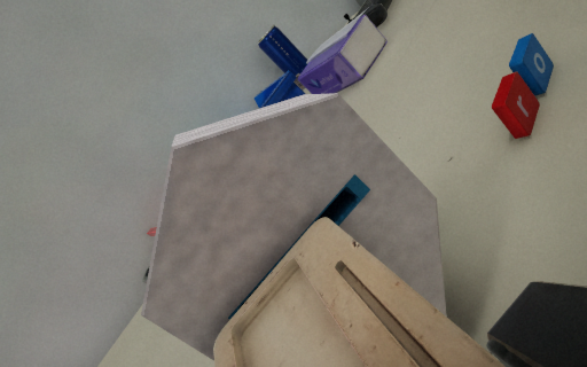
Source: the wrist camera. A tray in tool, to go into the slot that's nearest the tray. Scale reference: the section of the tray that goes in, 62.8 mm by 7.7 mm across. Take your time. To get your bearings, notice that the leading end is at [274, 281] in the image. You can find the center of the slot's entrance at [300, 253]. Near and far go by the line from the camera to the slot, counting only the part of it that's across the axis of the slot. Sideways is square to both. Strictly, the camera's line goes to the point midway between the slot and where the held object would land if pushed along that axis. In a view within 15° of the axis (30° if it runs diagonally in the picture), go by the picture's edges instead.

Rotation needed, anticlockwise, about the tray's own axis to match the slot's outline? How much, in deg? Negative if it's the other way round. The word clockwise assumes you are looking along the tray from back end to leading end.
-1
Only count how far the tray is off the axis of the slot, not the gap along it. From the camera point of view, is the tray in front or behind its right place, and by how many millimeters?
Behind, 2.0 mm
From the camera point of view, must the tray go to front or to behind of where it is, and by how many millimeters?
To front, 2.0 mm
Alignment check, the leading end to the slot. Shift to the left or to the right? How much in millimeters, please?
right, 13.9 mm
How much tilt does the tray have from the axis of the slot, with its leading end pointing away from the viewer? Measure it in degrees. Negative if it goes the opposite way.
1
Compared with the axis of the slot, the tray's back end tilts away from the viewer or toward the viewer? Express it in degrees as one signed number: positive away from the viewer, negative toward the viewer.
-1
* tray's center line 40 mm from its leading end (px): [302, 343]
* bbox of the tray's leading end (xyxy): [216, 218, 331, 344]
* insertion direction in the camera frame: [-0.26, -0.21, 0.94]
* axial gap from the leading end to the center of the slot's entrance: 4.9 mm
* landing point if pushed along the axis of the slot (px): [272, 276]
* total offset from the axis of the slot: 14.1 mm
